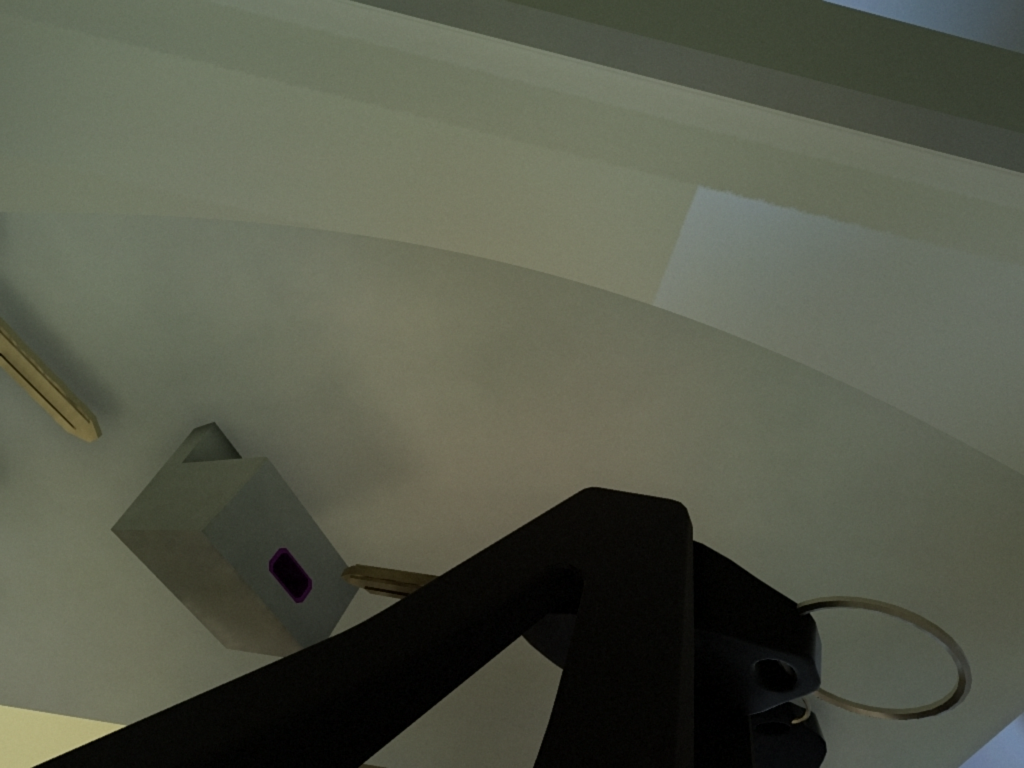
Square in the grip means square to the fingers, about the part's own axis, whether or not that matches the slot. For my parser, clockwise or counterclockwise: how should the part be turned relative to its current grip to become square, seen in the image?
clockwise
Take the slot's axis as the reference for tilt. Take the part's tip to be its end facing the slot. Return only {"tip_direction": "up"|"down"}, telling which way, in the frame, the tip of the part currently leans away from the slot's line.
{"tip_direction": "up"}
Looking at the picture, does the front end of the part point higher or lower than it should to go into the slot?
higher
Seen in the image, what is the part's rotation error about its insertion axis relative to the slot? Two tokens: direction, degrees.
anticlockwise 13
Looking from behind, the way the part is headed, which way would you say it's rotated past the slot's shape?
Counterclockwise.
